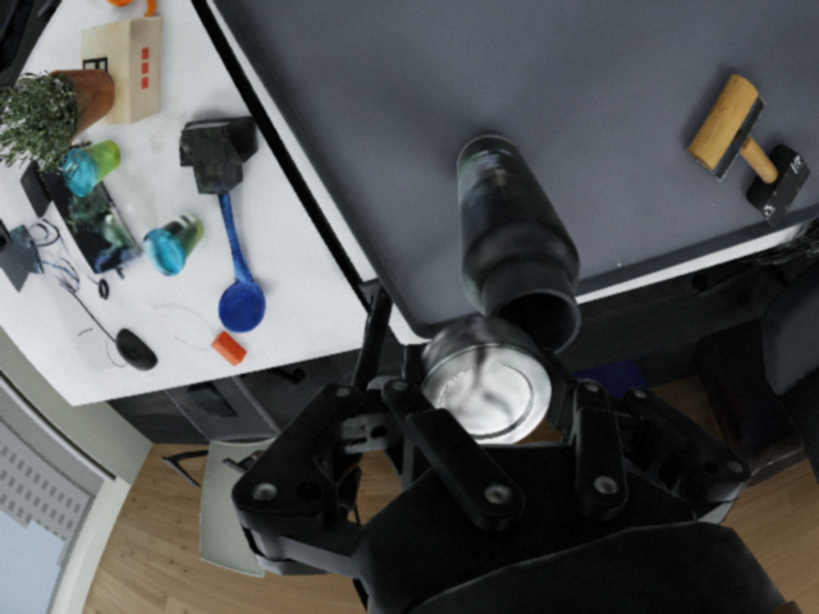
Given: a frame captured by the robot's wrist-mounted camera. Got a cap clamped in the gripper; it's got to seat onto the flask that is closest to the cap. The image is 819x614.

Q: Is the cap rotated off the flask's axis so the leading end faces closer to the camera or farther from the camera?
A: Farther
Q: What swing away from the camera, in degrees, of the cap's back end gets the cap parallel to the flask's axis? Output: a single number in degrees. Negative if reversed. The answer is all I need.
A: 15
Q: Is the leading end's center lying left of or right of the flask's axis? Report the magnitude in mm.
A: Left, 28.4 mm
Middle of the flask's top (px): (534, 328)
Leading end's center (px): (479, 372)
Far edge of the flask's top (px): (536, 361)
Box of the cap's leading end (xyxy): [417, 316, 539, 419]
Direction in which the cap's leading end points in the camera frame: [0.03, -0.39, 0.92]
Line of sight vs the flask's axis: 44°
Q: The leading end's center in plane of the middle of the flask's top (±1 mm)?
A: No
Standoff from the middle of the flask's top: 22.6 mm
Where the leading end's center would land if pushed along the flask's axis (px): (477, 338)
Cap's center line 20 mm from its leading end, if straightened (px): (480, 409)
